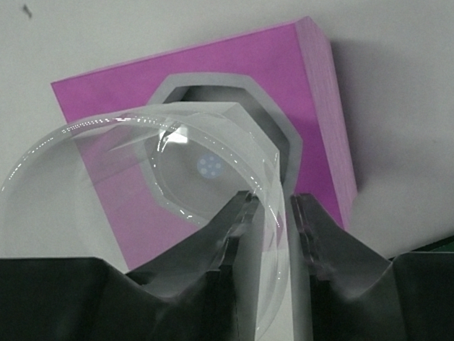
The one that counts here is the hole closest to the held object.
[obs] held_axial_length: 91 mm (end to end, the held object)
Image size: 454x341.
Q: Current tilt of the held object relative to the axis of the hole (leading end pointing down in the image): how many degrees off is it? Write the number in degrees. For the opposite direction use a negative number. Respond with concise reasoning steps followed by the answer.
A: Leading end at (210,165)
50 mm back along its center line: (180,205)
If it were straight, that would be at (164,215)
The difference has a component of 9.9 px up in the image
At about 2.43 px/mm, that's 9.9 / 2.43 = 4.1 mm
Its tail end leans asin(4.1 / 50) = 5° that way, so its leading end points down in the image
So: 5

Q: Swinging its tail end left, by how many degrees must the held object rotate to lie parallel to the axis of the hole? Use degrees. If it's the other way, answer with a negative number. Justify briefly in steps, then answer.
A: Leading end at (210,165)
50 mm back along its center line: (180,205)
If it were straight, that would be at (164,215)
The difference has a component of 16.5 px right
At about 2.57 px/mm, that's 16.5 / 2.57 = 6.4 mm
Its tail end leans asin(6.4 / 50) = 7° that way, so its leading end points left
So: 7

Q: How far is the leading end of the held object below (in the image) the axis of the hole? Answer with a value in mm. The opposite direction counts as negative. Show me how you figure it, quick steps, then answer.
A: Leading end at (210,165), hole at (215,156)
Gap along the axis ≈ 8.9 mm
Pushed straight in, it lands at (216,158)
Its miss has a component of 1.8 px down in the image
Scale that way ≈ 1.91 px/mm
Offset = 1.8 / 1.91 = 0.9 mm
So: 0.9

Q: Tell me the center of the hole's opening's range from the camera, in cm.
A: 22.8 cm

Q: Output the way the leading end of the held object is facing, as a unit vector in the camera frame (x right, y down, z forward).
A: [0.02, -0.27, 0.96]

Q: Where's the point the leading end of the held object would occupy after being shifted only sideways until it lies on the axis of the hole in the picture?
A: (209,163)
